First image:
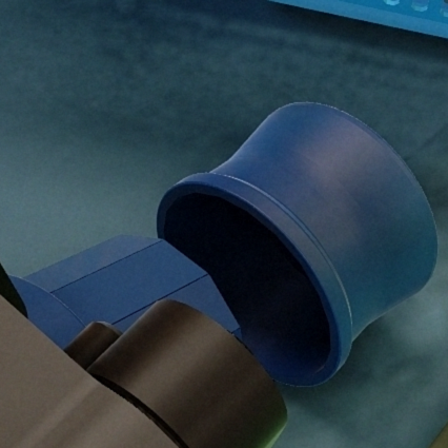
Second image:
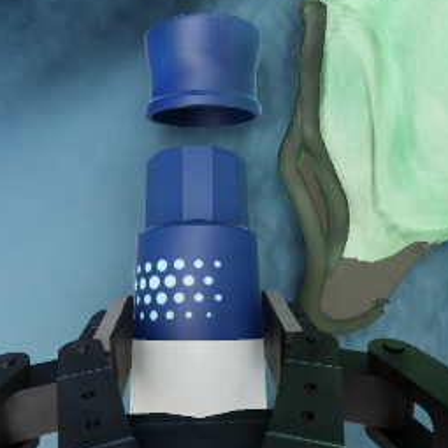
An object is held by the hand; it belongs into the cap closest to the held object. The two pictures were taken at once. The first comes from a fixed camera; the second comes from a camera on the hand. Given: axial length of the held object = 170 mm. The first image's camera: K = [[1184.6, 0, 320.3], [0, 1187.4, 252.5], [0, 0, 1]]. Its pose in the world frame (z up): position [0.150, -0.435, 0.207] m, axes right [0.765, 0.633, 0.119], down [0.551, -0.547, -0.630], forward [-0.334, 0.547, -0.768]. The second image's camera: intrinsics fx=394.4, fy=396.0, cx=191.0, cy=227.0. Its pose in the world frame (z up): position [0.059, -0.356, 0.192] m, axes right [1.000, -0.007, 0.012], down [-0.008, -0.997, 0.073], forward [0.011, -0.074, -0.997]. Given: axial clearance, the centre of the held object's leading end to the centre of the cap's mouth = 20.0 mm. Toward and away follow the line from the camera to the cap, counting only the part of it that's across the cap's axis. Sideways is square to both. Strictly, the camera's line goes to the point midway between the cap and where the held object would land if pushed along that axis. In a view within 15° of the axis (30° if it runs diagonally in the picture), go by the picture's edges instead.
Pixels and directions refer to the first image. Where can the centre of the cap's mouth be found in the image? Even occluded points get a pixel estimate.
(244,288)

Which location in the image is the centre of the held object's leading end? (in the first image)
(159,340)

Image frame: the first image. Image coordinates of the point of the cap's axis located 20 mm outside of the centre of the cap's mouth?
(171,350)

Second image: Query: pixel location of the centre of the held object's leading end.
(196,166)

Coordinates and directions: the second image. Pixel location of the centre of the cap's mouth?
(203,118)

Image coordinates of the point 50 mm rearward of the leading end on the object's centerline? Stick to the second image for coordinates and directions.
(197,287)

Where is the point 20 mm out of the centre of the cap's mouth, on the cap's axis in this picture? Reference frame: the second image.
(203,166)

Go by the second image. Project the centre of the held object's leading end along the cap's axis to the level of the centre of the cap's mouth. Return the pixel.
(195,118)

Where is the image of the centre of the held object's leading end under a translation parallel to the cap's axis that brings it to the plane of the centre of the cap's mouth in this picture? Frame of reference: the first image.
(232,279)

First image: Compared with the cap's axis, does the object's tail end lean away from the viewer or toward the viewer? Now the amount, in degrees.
Toward, 16°

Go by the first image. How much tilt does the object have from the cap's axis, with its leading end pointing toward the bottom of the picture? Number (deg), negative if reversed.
8

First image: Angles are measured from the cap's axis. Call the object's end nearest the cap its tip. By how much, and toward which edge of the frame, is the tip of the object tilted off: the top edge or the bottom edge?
8° toward the bottom edge

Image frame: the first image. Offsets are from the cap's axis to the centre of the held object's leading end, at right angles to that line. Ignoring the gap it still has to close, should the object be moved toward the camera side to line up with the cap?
Yes
